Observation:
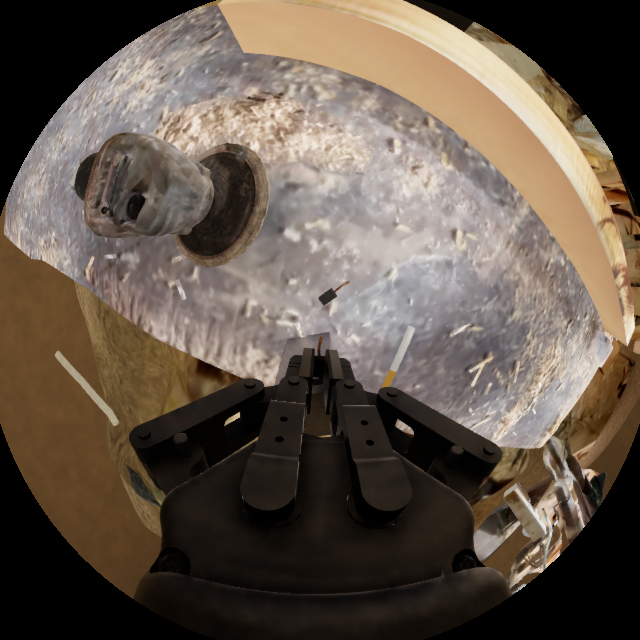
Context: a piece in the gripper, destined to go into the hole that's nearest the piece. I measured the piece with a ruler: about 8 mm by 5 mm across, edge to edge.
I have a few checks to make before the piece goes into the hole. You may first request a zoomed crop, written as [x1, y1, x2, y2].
[250, 300, 350, 400]
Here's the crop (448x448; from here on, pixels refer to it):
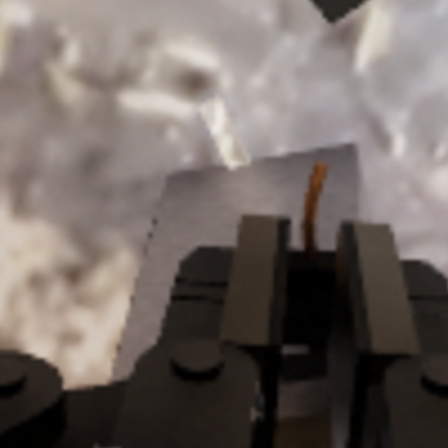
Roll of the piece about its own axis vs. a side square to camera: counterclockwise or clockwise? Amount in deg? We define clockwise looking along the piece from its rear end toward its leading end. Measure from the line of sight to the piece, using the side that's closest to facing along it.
Hard to tell from this view: probably between 18° clockwise and 14° counterclockwise. A closer look or another angle would help.
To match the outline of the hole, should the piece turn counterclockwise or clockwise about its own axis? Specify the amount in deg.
Can't tell exactly from this view: probably between 16° clockwise and 16° counterclockwise. I'd look again from closer, or from another side.
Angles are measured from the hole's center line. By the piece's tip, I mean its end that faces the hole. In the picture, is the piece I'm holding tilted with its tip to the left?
Yes
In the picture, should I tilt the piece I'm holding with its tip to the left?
No
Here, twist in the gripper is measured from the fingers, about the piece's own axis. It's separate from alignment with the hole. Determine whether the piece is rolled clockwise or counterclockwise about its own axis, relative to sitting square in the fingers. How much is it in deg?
Can't tell exactly from this view: somewhere between 5° clockwise and 27° counterclockwise. I'd look again from closer, or from another side.
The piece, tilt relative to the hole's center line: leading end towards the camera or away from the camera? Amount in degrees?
Away, 5°
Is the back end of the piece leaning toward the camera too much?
Yes
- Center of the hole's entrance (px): (308, 365)
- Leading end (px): (304, 337)
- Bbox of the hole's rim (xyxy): [273, 346, 342, 385]
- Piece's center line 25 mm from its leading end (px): (318, 190)
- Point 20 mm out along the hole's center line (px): (279, 249)
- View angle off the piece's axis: 51°
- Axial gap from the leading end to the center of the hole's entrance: 3 mm
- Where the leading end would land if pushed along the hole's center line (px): (308, 352)
